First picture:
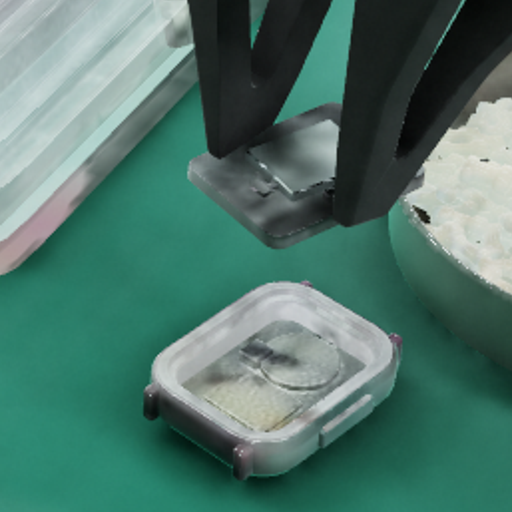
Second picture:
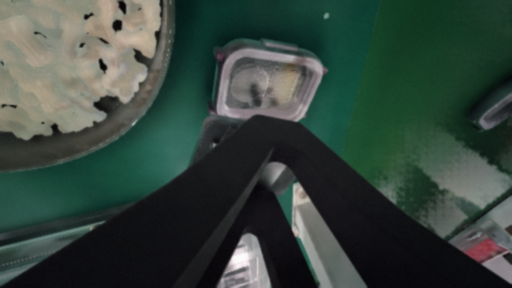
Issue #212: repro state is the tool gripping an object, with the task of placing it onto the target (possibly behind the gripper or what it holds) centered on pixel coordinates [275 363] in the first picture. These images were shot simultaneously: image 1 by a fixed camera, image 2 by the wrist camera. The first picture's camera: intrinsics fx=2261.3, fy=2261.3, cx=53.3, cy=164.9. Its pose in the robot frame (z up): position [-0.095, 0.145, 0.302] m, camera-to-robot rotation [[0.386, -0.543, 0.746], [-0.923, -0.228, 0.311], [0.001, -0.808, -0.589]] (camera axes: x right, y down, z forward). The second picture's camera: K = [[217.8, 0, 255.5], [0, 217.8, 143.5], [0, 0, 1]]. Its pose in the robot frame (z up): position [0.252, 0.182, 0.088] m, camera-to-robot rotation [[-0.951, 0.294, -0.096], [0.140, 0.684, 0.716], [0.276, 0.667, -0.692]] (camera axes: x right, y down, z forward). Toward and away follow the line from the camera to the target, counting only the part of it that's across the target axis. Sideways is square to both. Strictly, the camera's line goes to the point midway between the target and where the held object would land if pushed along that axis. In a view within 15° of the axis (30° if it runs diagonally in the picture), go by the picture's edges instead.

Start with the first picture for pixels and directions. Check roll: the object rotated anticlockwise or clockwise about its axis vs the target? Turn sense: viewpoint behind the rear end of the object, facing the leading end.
clockwise
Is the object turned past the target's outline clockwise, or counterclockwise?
clockwise
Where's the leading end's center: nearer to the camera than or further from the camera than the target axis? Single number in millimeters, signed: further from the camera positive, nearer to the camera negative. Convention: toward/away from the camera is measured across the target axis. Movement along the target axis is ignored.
16.9
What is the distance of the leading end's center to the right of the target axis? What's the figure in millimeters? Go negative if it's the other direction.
3.1
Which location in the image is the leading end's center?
(305, 180)
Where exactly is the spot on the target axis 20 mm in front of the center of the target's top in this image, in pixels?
(281, 283)
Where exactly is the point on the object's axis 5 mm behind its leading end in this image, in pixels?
(307, 159)
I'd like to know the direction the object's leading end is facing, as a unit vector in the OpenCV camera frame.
[0.00, 0.80, 0.60]
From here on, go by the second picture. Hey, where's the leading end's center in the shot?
(251, 160)
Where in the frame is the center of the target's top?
(269, 91)
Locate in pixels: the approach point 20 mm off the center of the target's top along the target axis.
(286, 119)
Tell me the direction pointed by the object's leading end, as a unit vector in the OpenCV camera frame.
[-0.29, -0.66, 0.69]
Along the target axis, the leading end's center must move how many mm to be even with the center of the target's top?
32.5 mm
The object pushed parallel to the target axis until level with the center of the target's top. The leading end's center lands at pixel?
(231, 105)
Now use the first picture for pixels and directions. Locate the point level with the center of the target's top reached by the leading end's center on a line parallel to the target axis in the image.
(295, 309)
